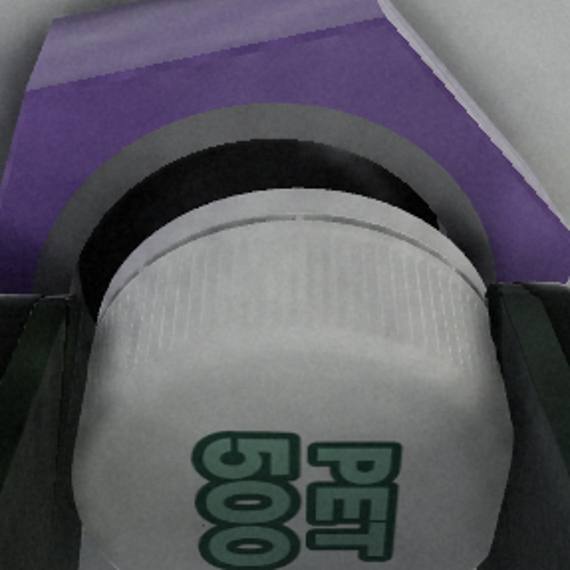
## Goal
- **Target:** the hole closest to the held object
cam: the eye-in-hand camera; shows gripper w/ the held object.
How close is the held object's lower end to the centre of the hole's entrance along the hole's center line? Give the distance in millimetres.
3.8 mm

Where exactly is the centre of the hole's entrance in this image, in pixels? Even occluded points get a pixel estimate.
(268,320)

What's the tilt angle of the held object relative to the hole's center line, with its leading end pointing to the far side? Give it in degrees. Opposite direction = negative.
-8.8

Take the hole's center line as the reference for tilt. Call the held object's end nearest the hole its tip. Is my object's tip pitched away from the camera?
No.

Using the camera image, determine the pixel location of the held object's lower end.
(296,348)

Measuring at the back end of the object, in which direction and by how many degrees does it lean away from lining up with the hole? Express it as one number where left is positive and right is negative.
+5.5°

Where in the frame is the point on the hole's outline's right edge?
(462,292)

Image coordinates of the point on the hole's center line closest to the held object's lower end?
(272,347)

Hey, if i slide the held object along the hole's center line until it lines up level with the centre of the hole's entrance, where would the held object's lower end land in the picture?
(292,322)

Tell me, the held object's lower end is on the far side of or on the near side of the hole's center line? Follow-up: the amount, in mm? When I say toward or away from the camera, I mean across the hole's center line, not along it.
far side, 0.5 mm
